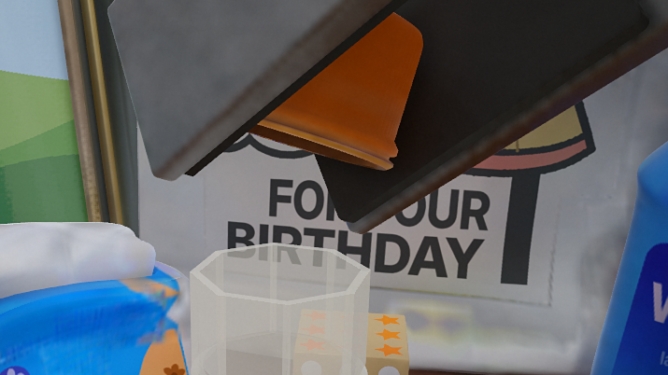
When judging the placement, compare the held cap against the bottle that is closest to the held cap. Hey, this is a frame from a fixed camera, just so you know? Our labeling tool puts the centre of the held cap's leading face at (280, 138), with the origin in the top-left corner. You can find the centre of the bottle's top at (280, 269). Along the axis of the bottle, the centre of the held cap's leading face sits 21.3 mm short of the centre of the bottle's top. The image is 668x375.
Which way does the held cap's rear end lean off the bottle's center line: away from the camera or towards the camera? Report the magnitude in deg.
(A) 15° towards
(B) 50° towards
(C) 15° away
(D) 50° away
C

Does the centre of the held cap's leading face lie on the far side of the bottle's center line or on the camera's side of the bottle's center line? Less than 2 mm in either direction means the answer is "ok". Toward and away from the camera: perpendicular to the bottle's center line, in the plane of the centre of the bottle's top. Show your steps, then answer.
Lower end at (280, 138), bottle at (280, 269)
Gap along the axis ≈ 21.3 mm
Pushed straight on, it lands at (277, 272)
Its miss has a component of 2.1 px towards the camera
Scale that way ≈ 2.2 px/mm
Offset = 2.1 / 2.2 = 1.0 mm
Answer: ok

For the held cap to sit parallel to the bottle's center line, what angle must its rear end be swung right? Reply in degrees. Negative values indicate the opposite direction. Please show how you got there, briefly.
Lower end at (280, 138)
10 mm back along its center line: (301, 73)
If it were straight, that would be at (282, 70)
The difference has a component of 19.3 px right
At about 6.85 px/mm, that's 19.3 / 6.85 = 2.8 mm
Its rear end leans asin(2.8 / 10) = 16° that way, so its lower end points left
Answer: -16

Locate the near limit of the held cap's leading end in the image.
(290, 134)

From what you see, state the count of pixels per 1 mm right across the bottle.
6.3

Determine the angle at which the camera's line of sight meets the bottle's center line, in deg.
70

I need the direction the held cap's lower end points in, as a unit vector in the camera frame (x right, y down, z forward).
[-0.30, 0.95, 0.11]
